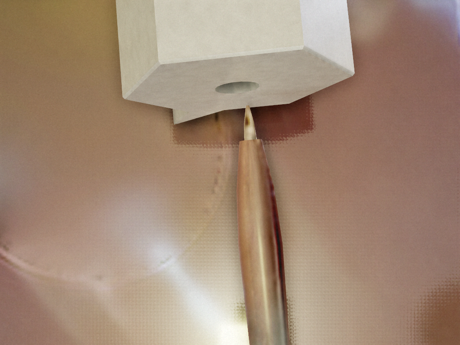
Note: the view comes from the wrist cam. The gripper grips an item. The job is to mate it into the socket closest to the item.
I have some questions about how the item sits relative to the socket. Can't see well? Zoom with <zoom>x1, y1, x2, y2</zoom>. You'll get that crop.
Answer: <zoom>150, 50, 310, 210</zoom>
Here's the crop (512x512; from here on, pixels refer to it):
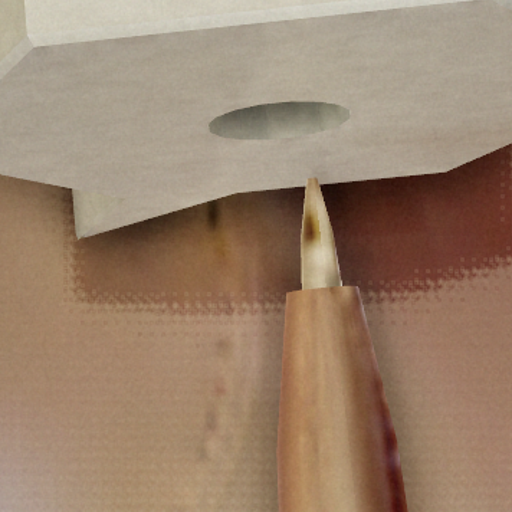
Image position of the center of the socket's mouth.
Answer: (279,121)
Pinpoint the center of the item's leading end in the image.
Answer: (311,178)
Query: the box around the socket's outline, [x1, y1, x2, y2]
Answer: [208, 101, 350, 139]
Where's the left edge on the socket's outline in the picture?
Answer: (206,128)
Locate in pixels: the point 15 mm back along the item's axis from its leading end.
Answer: (330,378)
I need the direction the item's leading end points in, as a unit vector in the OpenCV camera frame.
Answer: [-0.09, -1.00, 0.01]
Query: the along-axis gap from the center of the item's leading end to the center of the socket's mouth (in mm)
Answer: 2.9
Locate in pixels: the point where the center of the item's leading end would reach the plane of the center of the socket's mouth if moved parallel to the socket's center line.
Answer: (308,140)
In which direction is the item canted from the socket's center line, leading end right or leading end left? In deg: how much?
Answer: 0°
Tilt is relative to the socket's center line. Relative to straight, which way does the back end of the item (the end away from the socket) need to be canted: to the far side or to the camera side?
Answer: Camera side
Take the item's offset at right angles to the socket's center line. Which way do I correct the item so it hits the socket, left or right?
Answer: left
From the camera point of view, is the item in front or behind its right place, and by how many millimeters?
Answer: Behind, 6.4 mm
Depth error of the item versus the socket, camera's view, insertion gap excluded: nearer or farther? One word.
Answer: farther
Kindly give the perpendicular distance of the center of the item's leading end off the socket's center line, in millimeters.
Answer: 6.7
